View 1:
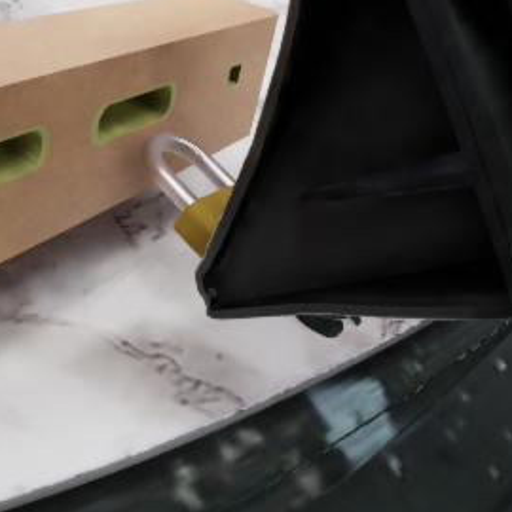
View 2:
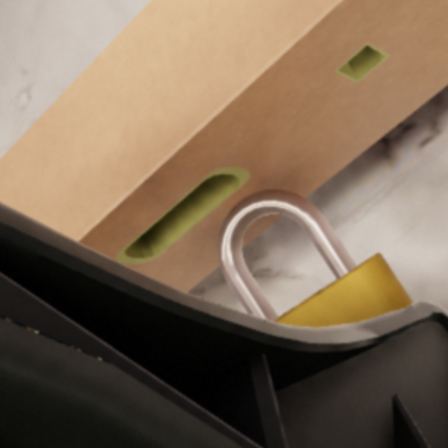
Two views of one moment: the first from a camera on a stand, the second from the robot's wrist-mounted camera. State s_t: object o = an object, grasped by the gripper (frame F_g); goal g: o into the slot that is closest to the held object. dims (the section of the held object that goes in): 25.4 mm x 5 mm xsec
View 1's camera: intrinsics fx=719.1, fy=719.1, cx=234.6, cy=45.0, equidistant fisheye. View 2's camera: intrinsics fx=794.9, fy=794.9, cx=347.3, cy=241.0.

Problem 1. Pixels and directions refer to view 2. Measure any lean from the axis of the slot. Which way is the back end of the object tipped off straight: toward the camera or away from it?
The back end is tipped away from the camera.
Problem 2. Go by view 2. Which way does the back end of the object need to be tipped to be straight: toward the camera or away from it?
The back end needs to be tipped toward the camera.
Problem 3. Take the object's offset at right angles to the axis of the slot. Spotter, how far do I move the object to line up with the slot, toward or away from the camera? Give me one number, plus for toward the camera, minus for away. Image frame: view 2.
+2.4 mm
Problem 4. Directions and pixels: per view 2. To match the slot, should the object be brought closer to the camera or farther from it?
Closer
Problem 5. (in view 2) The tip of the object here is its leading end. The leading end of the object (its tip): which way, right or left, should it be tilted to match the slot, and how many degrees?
Right, 9°
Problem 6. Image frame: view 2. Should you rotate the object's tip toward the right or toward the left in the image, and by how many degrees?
Toward the right, 9°
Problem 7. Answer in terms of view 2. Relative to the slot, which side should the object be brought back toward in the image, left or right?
Left
